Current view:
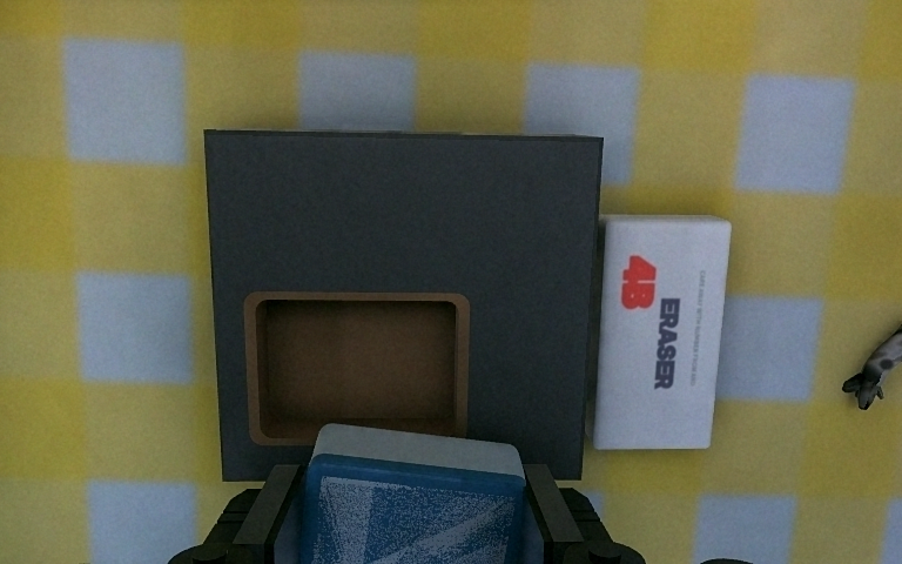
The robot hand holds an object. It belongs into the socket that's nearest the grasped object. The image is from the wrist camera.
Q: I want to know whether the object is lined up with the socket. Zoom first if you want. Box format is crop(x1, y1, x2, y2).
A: crop(230, 14, 780, 564)
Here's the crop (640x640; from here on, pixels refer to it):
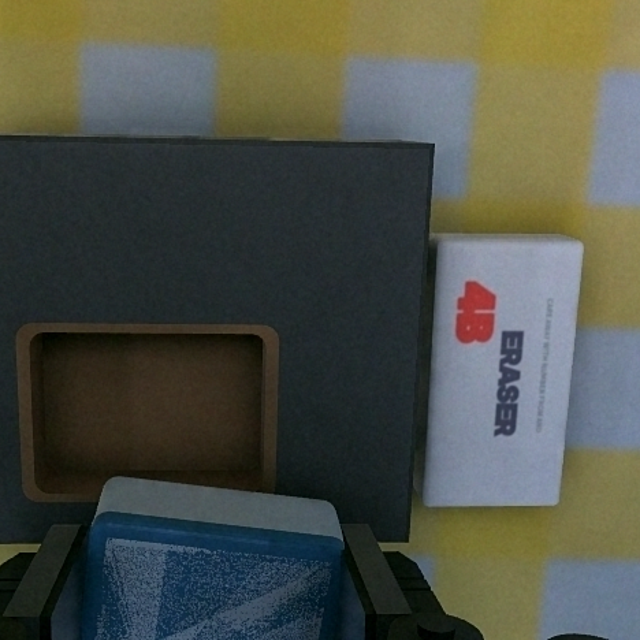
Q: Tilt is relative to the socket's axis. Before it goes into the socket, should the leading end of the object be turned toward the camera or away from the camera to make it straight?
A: away
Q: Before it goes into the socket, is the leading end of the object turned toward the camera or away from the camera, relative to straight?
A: toward
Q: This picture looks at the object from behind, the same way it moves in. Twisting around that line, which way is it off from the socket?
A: Clockwise.
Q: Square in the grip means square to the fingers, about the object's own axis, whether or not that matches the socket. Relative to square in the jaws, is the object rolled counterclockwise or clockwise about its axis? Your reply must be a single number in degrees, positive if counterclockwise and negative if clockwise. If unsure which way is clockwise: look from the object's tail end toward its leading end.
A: -7.3
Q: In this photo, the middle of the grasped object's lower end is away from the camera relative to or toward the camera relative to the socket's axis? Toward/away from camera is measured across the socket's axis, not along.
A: Away
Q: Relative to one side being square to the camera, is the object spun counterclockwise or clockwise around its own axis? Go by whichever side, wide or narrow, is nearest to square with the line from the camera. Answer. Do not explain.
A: Clockwise
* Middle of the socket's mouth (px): [149, 415]
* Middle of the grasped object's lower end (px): [211, 558]
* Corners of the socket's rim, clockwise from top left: [28, 332], [266, 334], [262, 493], [35, 493]
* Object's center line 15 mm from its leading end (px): [210, 604]
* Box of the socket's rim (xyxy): [28, 332, 266, 493]
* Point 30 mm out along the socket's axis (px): [133, 482]
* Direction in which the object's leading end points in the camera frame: [-0.04, -0.25, 0.97]
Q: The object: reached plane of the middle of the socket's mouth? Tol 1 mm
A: No
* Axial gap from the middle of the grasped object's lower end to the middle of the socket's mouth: 6.1 mm
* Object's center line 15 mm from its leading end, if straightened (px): [210, 602]
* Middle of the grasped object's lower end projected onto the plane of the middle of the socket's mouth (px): [211, 542]
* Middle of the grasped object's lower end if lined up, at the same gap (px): [146, 426]
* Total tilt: 1.6 degrees
